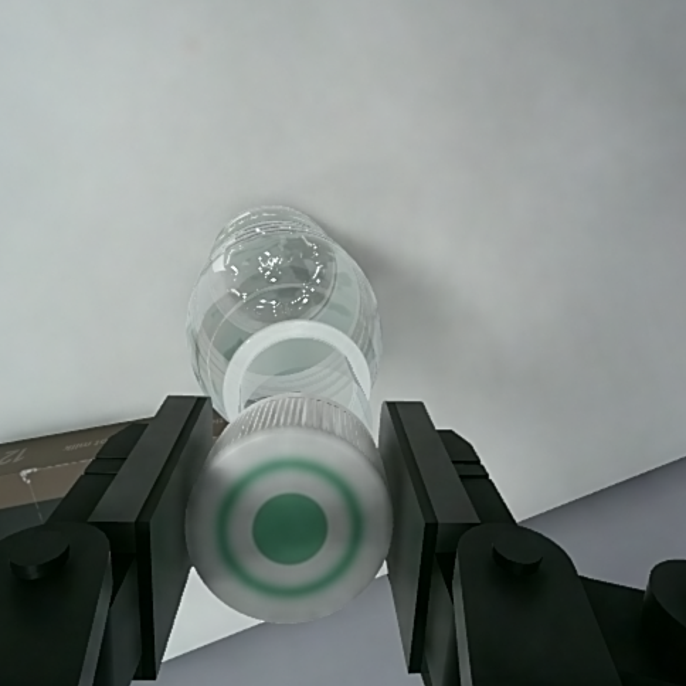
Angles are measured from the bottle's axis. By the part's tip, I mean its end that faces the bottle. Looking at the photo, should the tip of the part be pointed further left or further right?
It should be pointed further left.

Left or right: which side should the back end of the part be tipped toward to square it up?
Right

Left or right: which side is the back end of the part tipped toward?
Left

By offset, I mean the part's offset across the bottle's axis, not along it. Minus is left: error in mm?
-3 mm

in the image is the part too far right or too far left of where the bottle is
too far left

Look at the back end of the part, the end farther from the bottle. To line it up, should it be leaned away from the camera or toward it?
Away

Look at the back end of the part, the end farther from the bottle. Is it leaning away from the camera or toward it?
Toward it

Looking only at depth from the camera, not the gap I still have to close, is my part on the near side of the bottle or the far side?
It's on the far side.

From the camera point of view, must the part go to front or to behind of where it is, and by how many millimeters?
To front, 5 mm

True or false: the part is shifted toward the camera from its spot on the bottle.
False
